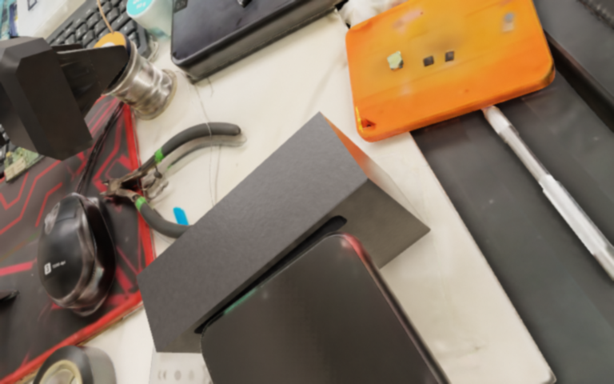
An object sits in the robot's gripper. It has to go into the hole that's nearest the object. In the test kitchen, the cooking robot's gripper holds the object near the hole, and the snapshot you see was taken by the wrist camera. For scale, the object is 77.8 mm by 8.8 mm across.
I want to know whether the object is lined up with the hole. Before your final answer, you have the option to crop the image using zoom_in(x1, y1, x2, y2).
zoom_in(110, 84, 410, 384)
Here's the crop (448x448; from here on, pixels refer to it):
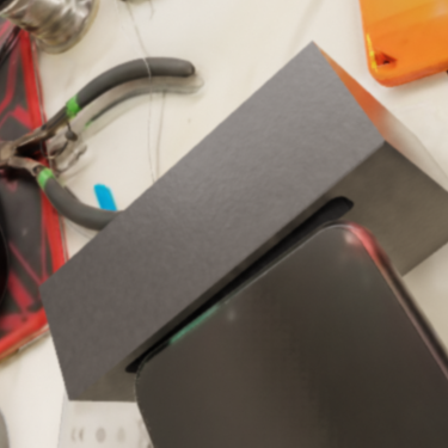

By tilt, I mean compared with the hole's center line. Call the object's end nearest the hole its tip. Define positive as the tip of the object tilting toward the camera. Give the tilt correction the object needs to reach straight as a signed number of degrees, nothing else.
-5

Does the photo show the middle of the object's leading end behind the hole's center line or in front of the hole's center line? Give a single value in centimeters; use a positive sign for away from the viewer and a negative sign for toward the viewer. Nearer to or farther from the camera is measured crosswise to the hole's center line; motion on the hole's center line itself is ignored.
-0.34

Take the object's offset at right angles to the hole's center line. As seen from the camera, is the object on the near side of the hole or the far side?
near

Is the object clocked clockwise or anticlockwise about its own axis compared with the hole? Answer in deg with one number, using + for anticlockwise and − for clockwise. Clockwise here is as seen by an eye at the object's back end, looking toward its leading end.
-2

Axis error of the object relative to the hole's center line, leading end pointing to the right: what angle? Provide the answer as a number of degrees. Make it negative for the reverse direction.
-1

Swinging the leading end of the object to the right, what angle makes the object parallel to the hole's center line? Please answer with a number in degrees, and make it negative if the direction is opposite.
+1

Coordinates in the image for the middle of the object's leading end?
(236, 292)

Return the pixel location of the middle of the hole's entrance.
(235, 290)

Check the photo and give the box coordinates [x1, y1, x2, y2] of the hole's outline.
[125, 196, 353, 373]

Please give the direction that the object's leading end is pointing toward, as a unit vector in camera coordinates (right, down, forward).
[-0.46, -0.75, 0.47]

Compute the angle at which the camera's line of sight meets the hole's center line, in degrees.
64

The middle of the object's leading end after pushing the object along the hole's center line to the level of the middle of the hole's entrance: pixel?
(233, 285)

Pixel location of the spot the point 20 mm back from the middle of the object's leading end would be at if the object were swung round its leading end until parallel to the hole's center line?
(268, 359)

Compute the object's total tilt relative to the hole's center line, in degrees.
5
